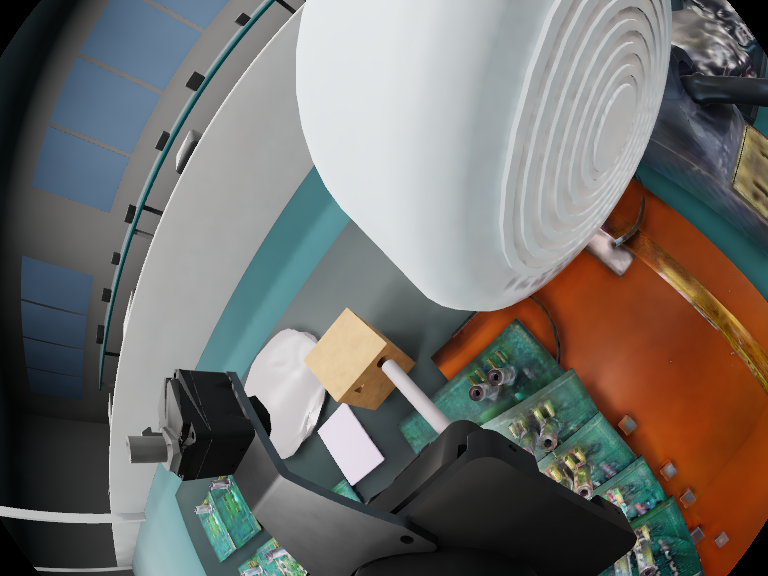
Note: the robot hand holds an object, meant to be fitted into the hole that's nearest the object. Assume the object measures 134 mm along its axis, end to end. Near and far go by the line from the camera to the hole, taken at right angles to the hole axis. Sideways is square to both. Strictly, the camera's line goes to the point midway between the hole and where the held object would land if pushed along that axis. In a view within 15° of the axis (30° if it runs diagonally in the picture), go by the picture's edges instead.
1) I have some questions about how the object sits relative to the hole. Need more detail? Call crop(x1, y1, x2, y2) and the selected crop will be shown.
crop(340, 310, 440, 410)
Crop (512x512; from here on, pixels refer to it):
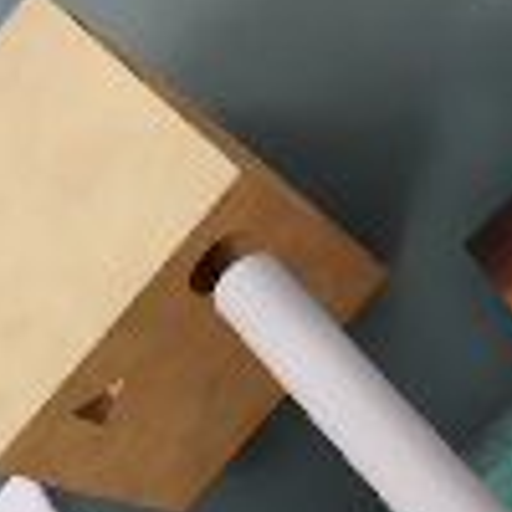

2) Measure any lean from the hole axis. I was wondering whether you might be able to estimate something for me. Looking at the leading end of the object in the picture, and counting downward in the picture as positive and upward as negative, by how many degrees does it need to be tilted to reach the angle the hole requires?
+5°

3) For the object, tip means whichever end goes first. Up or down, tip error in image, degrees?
Up 5°

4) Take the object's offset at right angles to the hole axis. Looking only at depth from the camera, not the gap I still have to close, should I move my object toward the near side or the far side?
Toward the far side.
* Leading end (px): [242, 278]
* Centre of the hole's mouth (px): [221, 263]
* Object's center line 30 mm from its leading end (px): [385, 438]
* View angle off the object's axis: 60°
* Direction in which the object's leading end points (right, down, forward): [-0.56, -0.51, 0.64]
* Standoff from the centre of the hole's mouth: 8.3 mm
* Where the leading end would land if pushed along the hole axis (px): [202, 240]
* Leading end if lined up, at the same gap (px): [261, 300]
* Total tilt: 6°
